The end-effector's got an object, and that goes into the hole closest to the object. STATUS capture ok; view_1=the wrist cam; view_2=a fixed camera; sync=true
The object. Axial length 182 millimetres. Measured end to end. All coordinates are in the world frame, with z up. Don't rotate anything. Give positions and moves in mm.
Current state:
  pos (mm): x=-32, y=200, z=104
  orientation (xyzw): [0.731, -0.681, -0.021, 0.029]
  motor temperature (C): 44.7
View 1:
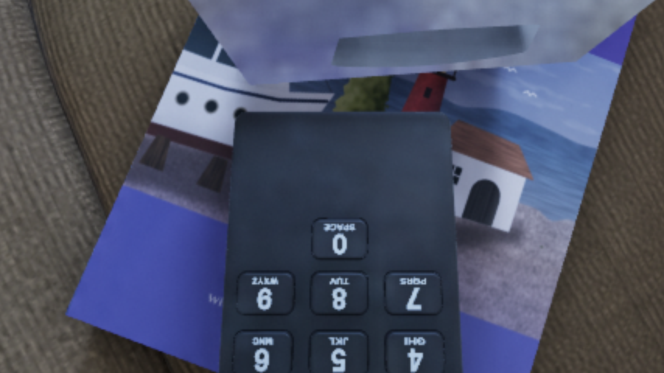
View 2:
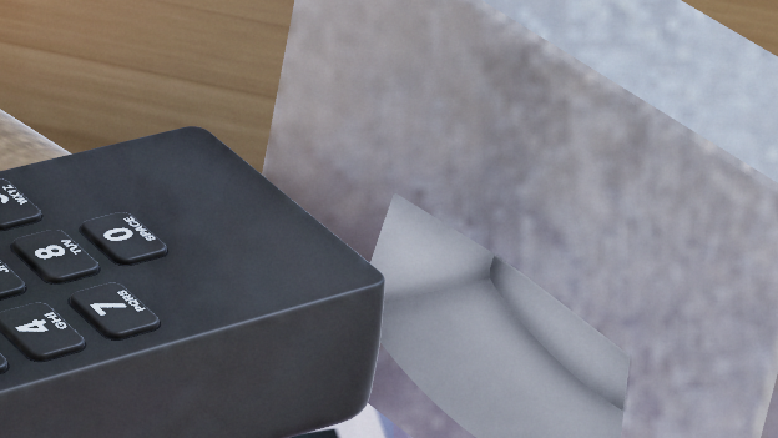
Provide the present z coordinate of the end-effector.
104
